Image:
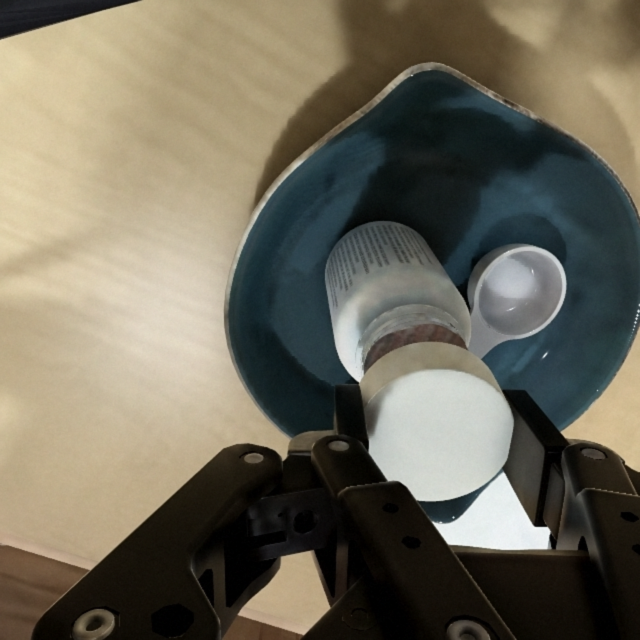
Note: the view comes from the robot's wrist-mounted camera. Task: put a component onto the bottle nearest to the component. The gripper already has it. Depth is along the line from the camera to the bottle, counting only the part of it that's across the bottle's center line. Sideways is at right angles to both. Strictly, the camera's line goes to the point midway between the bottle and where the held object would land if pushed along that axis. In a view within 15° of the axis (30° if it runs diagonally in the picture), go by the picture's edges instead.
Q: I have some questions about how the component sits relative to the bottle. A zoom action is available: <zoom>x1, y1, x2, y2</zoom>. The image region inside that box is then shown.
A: <zoom>320, 300, 540, 520</zoom>
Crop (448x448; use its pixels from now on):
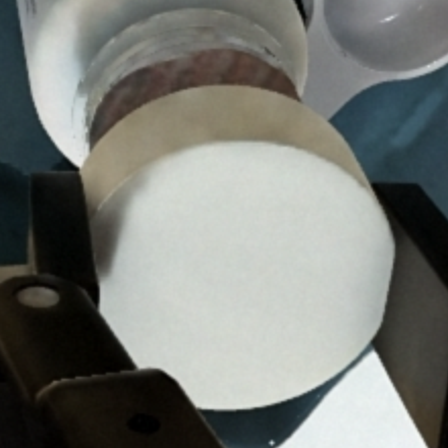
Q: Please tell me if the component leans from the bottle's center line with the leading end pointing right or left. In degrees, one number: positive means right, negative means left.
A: +2
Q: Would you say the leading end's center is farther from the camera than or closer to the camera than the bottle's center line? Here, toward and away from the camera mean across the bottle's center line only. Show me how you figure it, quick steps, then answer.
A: Leading end at (215, 218), bottle at (201, 148)
Gap along the axis ≈ 17.1 mm
Pushed straight on, it lands at (192, 155)
Its miss has a component of 3.1 px farther from the camera
Scale that way ≈ 5.1 px/mm
Offset = 3.1 / 5.1 = 0.6 mm
Answer: farther
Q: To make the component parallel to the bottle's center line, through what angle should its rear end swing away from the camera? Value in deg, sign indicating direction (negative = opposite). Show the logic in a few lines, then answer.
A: Leading end at (215, 218)
10 mm back along its center line: (226, 255)
If it were straight, that would be at (231, 260)
The difference has a component of 6.1 px closer to the camera
At about 5.55 px/mm, that's 6.1 / 5.55 = 1.1 mm
Its rear end leans asin(1.1 / 10) = 6° that way, so its leading end points farther from the camera
Answer: +6
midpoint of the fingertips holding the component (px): (214, 233)
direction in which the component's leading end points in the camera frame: [0.02, -0.38, 0.92]
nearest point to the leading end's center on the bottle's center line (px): (226, 211)
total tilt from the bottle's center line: 7 deg
